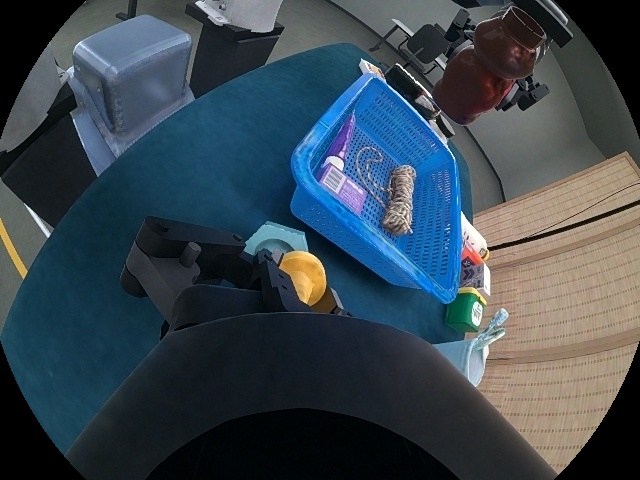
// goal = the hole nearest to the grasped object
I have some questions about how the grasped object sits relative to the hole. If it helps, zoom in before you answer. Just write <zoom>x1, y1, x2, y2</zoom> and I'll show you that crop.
<zoom>220, 170, 390, 340</zoom>
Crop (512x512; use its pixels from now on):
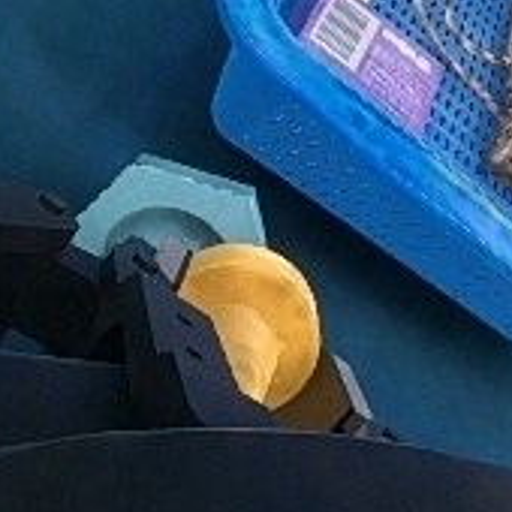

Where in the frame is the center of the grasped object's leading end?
(237, 317)

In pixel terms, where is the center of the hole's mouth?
(163, 277)

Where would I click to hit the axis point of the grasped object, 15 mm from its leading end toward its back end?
(234, 340)

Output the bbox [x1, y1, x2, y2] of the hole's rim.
[94, 206, 235, 342]

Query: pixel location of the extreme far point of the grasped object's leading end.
(214, 383)

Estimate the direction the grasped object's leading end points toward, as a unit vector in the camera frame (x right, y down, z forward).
[-0.03, -0.21, 0.98]

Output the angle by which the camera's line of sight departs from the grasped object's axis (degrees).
21

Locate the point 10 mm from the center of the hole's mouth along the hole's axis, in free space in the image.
(158, 288)

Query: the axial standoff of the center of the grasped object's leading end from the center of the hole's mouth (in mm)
29.1

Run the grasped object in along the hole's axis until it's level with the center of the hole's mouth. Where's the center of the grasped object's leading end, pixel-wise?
(243, 279)

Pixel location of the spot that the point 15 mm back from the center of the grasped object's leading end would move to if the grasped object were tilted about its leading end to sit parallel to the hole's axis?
(233, 342)
